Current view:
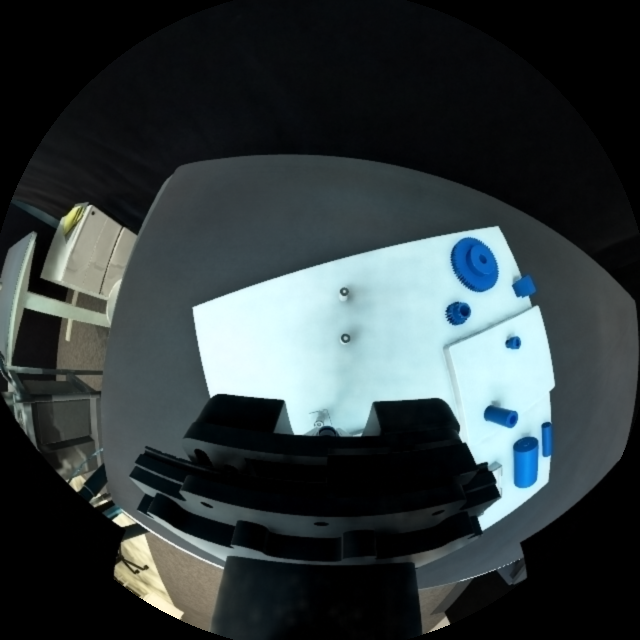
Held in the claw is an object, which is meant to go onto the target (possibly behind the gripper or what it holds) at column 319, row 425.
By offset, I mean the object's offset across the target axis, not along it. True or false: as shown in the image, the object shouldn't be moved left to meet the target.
False
